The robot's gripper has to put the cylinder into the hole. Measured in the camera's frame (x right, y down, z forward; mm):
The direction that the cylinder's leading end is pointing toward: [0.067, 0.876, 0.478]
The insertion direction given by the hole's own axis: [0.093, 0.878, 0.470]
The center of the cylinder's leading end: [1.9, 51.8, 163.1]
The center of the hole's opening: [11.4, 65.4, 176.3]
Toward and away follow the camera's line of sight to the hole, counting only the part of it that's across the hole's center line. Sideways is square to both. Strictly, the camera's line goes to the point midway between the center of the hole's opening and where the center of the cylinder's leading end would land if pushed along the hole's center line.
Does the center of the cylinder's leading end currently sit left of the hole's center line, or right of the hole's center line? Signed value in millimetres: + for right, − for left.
-7.9
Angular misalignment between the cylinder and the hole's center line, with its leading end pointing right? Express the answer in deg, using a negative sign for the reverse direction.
-1
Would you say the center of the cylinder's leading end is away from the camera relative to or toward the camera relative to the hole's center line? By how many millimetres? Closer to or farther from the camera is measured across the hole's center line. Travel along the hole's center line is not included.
Toward, 4.8 mm
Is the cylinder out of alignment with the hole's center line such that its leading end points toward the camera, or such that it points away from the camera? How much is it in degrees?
Away, 1°
